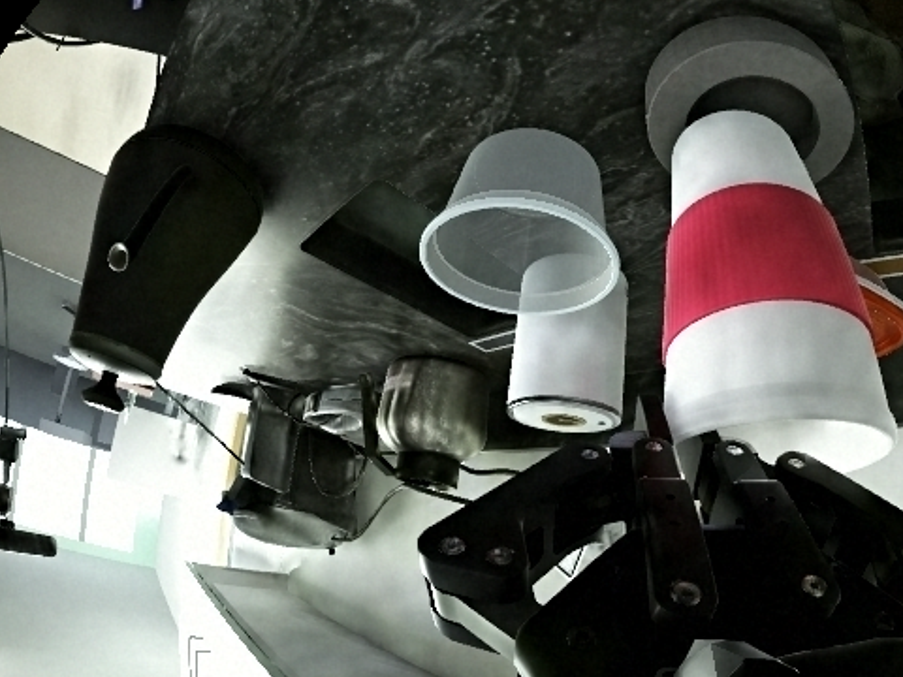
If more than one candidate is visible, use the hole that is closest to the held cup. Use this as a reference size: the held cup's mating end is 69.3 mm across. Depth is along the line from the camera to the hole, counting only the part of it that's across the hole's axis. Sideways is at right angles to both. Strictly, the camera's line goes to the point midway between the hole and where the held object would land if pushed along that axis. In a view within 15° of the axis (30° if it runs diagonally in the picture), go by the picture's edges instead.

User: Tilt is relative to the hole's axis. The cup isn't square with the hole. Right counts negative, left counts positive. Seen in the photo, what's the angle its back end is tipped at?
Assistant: -2°
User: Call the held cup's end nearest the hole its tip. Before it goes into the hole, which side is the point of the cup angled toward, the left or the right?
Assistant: It's angled toward the left.
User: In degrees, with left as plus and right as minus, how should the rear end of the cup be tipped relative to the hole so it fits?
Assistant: +2°
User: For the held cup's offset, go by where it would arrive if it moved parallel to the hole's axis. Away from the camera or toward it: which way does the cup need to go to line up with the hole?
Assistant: toward
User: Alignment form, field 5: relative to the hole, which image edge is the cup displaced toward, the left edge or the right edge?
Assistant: Left edge
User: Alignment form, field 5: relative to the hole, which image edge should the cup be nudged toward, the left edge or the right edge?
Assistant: Right edge
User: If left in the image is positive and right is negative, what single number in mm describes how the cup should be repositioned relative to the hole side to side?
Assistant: -14.1 mm
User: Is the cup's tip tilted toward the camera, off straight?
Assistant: No.
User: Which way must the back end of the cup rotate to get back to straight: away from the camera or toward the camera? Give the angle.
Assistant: Away from the camera, 4°
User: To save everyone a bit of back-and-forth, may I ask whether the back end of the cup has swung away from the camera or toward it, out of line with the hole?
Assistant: Toward
